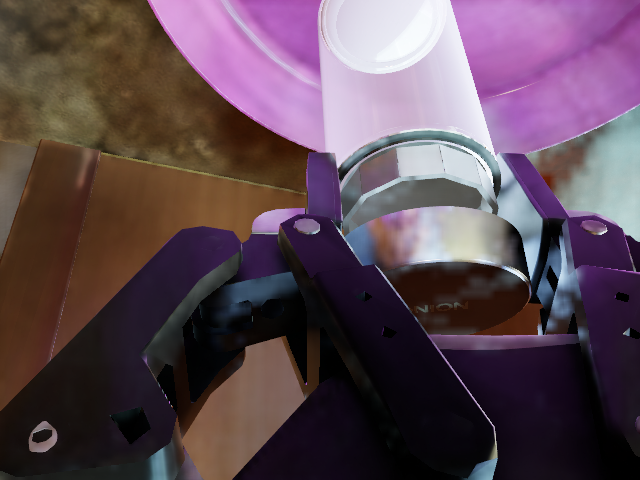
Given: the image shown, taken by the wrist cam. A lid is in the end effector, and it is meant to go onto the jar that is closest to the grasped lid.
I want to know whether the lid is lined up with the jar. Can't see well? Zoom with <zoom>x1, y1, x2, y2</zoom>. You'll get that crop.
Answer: <zoom>290, 30, 620, 360</zoom>
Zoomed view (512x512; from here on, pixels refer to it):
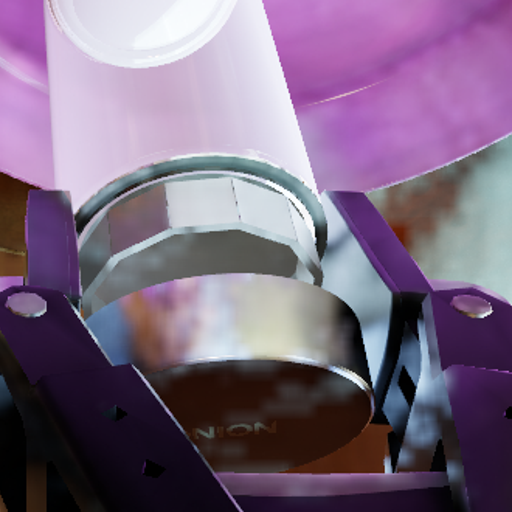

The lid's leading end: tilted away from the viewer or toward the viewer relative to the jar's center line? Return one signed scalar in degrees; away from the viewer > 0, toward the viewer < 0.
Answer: -7

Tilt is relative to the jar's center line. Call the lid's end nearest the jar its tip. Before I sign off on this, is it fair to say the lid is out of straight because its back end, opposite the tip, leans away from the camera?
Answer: Yes

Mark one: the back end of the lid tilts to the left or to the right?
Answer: left

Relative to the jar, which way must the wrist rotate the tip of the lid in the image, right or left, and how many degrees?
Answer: Left, 3 degrees

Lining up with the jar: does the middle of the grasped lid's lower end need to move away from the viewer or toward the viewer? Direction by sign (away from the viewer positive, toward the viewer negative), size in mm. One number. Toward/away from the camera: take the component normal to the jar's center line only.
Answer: 0

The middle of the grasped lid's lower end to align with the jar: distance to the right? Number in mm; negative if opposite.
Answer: 0
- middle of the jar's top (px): (201, 306)
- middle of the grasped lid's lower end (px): (210, 352)
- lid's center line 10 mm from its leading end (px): (217, 413)
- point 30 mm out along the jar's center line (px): (231, 476)
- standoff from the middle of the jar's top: 9 mm
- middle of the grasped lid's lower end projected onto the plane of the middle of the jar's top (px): (202, 305)
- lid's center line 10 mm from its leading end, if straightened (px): (220, 408)
